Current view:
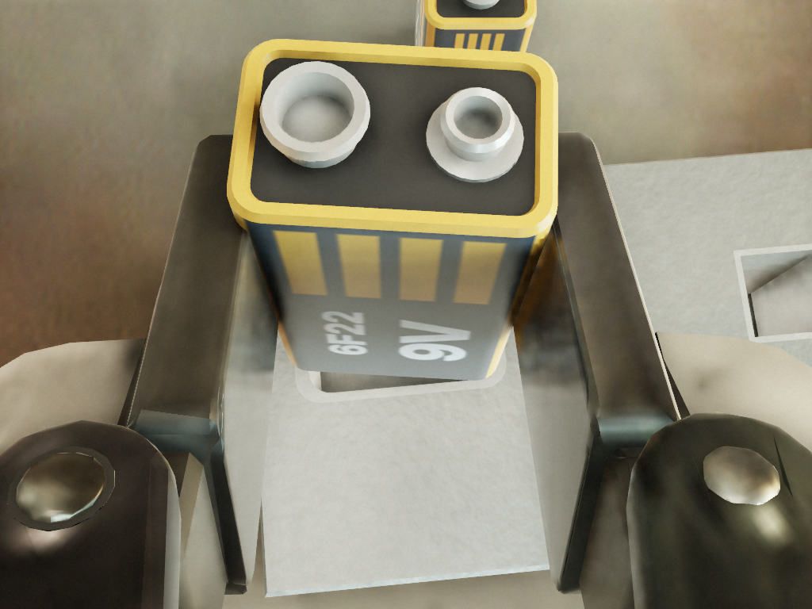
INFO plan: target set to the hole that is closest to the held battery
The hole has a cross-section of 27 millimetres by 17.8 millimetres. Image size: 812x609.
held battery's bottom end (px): [395, 311]
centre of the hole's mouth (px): [397, 326]
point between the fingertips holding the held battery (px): [396, 211]
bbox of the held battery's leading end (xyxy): [284, 243, 501, 383]
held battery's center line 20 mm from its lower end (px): [395, 250]
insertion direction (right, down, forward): [-0.02, 0.22, 0.97]
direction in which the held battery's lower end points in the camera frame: [-0.01, 0.33, 0.94]
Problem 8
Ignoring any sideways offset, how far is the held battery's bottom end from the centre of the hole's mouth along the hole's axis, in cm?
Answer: Hard to tell when looking along the axis: roughly 1.60 to 3.10 cm. A look from the side would help.
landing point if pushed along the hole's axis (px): [394, 344]
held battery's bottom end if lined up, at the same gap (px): [399, 290]
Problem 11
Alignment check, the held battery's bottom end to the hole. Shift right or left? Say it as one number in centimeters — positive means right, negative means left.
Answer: 0.05
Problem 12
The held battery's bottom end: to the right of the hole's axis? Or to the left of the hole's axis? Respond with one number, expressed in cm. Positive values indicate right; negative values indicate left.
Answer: -0.05
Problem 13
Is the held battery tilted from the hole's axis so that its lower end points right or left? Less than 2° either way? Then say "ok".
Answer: ok
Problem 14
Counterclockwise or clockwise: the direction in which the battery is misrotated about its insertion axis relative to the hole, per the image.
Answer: clockwise
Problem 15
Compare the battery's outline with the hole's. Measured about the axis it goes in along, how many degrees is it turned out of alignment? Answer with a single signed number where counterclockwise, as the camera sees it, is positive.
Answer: -9 degrees
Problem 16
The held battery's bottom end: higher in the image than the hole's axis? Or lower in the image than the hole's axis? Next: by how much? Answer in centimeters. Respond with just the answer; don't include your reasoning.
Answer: 0.27 cm lower
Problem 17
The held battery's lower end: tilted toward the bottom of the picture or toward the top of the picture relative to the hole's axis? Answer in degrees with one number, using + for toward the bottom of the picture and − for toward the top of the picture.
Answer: 6
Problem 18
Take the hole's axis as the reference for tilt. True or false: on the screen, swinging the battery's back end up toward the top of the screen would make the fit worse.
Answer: True
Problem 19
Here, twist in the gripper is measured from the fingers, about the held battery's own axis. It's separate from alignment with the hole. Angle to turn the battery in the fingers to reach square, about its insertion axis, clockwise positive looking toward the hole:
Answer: -4°
